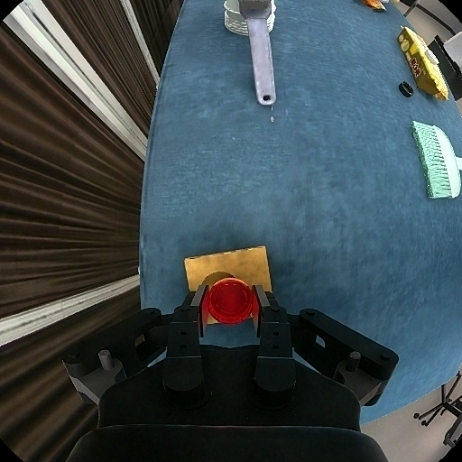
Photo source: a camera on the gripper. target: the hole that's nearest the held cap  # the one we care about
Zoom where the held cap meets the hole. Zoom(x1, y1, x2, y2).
zoom(160, 230, 270, 340)
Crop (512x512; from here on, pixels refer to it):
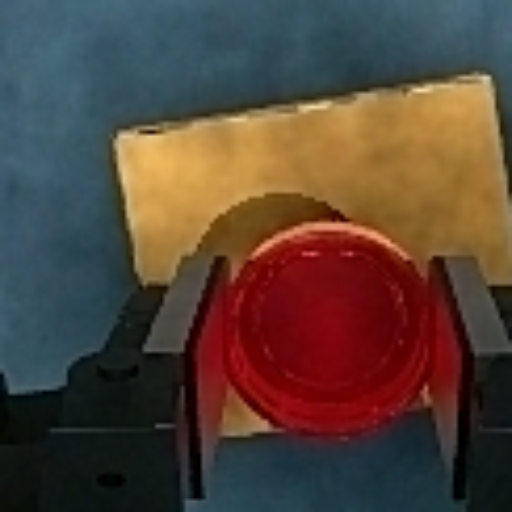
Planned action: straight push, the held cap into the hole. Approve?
Not yet. Shift the held cap 8.6 mm left and 2.3 mm toward the bottom of the picture. Then slide it straight in.
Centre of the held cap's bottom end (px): x=328, y=317
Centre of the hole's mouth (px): x=283, y=285
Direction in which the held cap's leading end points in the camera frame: [-0.01, 0.04, 1.00]
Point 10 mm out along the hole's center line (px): x=280, y=298
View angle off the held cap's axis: 16°
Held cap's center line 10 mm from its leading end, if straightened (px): x=328, y=334
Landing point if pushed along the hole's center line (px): x=328, y=274
